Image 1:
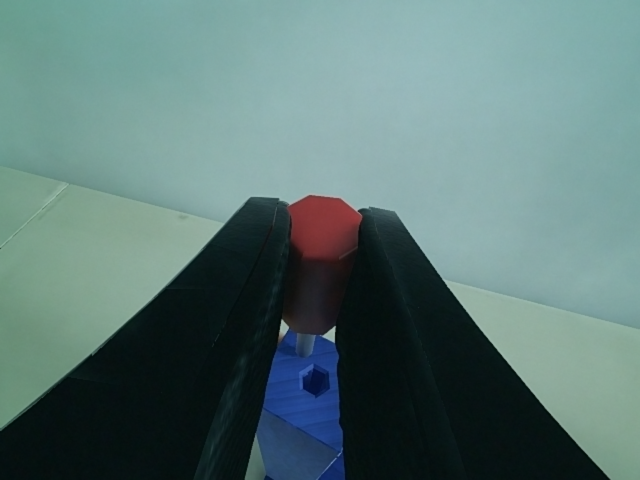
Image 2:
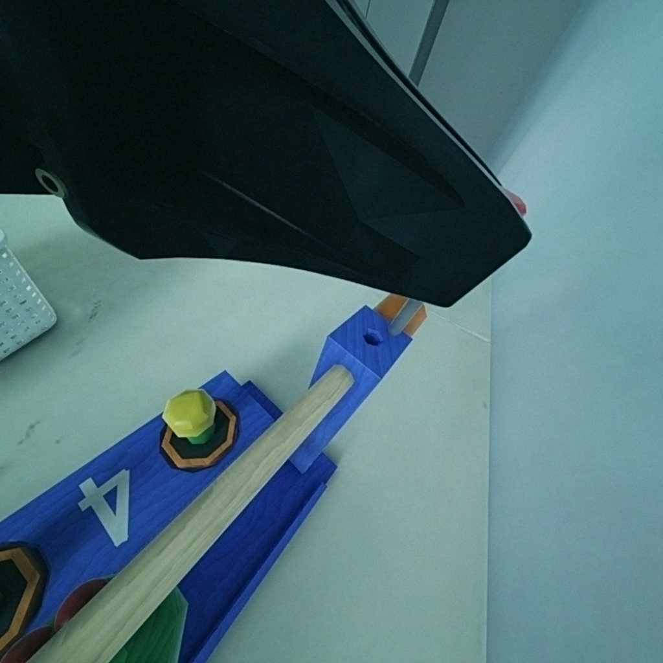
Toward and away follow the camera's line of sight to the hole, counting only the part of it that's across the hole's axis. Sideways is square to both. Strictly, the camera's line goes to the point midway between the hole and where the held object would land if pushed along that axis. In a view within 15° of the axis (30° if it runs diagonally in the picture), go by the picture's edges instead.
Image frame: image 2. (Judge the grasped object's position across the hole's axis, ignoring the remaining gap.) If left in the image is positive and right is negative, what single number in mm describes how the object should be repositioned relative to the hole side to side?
+5 mm

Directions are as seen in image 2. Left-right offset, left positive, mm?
-5 mm

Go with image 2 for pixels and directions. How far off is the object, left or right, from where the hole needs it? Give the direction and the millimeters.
5 mm right

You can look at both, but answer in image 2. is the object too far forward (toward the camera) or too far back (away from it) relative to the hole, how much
too far back, 5 mm

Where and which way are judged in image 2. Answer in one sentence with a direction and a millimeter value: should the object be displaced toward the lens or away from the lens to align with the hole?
It should be displaced 5 mm toward the lens.

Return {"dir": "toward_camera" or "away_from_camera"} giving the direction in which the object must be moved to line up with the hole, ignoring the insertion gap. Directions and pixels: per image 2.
{"dir": "toward_camera"}
